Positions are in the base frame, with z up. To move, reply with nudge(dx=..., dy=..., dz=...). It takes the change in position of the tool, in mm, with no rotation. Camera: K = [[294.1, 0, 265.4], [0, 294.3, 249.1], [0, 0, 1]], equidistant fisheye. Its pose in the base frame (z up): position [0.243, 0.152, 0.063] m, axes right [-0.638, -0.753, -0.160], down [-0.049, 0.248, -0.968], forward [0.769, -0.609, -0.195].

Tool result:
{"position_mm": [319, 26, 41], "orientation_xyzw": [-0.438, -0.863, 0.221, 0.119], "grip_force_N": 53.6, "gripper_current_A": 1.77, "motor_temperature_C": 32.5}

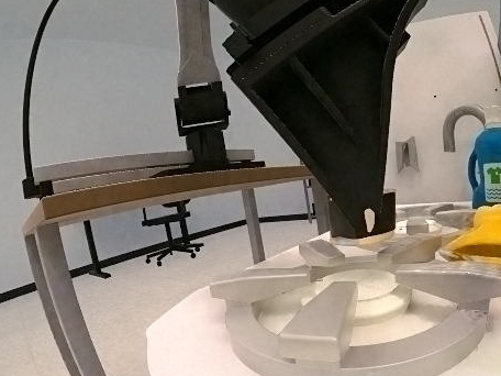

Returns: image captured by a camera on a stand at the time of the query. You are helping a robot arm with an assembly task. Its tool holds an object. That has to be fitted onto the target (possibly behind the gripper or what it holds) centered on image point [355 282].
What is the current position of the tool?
[319, 26, 41]
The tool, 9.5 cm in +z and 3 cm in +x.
nudge(dx=30, dy=0, dz=95)
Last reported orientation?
[-0.438, -0.863, 0.221, 0.119]
